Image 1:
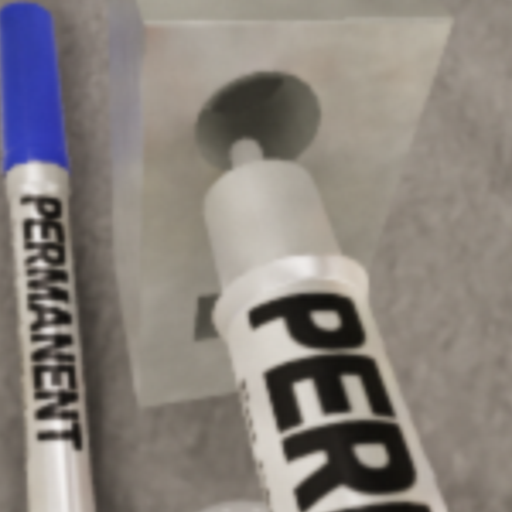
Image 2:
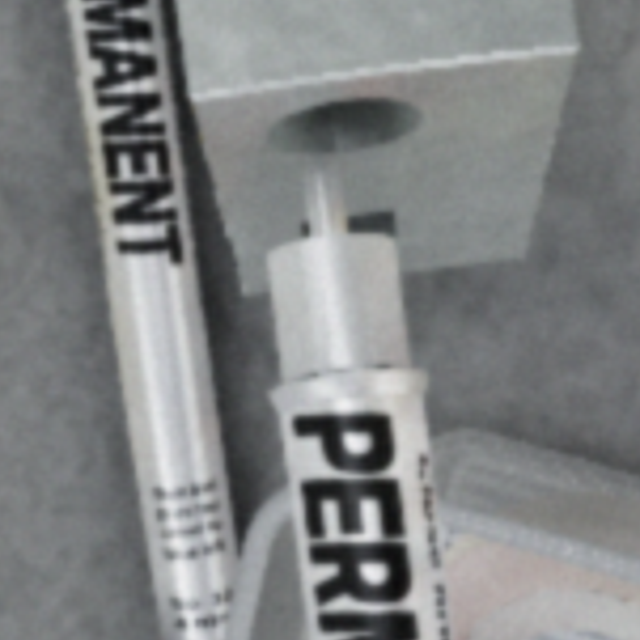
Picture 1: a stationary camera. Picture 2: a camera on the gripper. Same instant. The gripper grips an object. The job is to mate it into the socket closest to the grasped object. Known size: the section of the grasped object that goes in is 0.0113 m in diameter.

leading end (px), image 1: [242, 143]
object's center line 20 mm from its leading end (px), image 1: [288, 295]
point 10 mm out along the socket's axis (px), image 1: [283, 187]
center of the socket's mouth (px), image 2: [344, 127]
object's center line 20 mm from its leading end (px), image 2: [346, 373]
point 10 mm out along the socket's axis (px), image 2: [359, 229]
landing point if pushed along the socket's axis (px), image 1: [236, 126]
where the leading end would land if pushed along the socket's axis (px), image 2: [315, 130]
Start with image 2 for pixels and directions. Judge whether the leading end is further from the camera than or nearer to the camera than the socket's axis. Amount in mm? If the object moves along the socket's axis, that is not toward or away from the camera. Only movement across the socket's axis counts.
nearer, 0.2 mm
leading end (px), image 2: [320, 160]
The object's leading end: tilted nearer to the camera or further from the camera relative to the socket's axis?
nearer
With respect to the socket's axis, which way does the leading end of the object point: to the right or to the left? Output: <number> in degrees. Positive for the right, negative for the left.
1
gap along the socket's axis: 2.9 mm
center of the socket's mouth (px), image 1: [259, 126]
